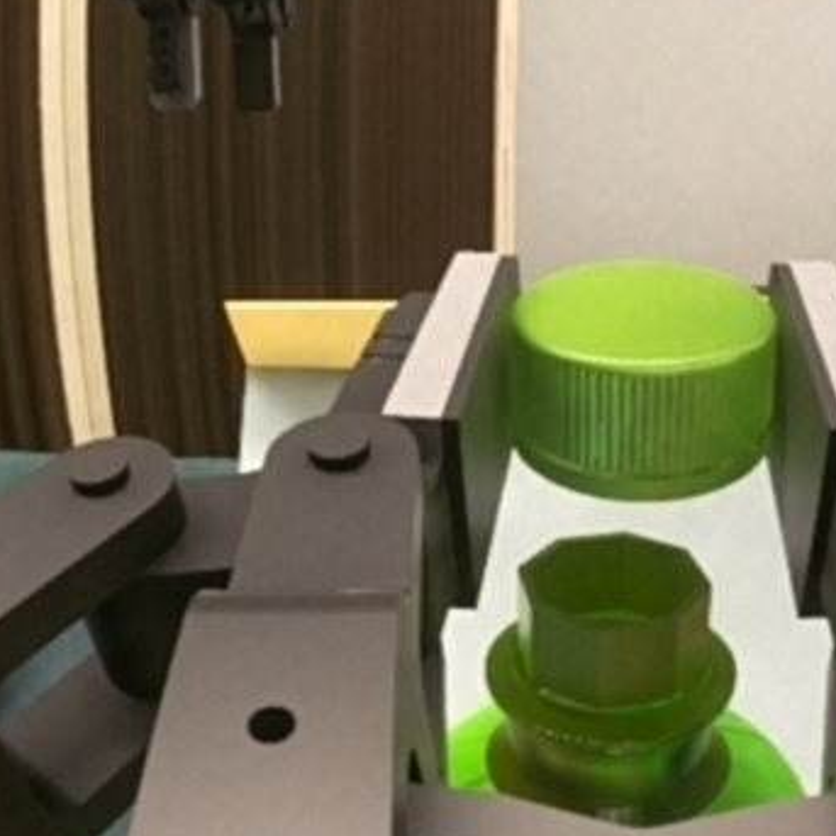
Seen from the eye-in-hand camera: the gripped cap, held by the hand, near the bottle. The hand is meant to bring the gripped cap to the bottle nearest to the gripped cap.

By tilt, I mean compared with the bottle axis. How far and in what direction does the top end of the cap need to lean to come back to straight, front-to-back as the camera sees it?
8° away from the camera
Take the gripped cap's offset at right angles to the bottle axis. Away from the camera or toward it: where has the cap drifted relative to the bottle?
Toward it
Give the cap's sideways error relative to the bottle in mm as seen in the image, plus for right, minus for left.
+2.6 mm
